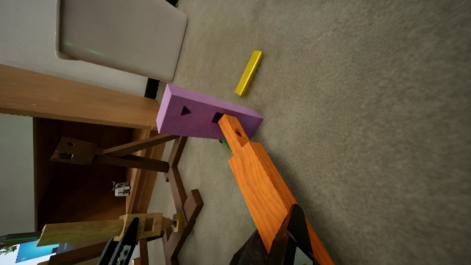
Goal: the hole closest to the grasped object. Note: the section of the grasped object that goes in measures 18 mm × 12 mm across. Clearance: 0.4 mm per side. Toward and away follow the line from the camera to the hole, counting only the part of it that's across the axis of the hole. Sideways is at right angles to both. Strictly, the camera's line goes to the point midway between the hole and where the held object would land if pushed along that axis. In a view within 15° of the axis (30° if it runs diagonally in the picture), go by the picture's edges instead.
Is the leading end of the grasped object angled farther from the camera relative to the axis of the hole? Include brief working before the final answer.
If it were straight, the grasped object would be seen about 43° from end-on
It's seen about 53° from end-on
Its rear end leans 53 - 43 = 10° farther from the camera, so its leading end points closer to the camera
Final answer: No
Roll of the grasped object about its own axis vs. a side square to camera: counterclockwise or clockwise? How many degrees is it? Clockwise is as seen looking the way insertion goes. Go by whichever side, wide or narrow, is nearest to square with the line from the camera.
Counterclockwise, 35 deg
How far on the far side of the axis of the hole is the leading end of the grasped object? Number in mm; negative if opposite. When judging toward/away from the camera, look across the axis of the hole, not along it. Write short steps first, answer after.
Leading end at (227, 119), hole at (221, 118)
Gap along the axis ≈ 3.3 mm
Pushed straight in, it lands at (226, 117)
Its miss has a component of 2.0 px farther from the camera
Scale that way ≈ 0.69 px/mm
Offset = 2.0 / 0.69 = 2.9 mm
Final answer: 2.9
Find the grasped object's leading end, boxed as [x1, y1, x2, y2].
[217, 113, 236, 124]
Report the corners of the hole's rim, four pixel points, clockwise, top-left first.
(216, 112), (230, 115), (225, 125), (211, 122)
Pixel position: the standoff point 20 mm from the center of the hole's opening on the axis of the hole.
(228, 130)
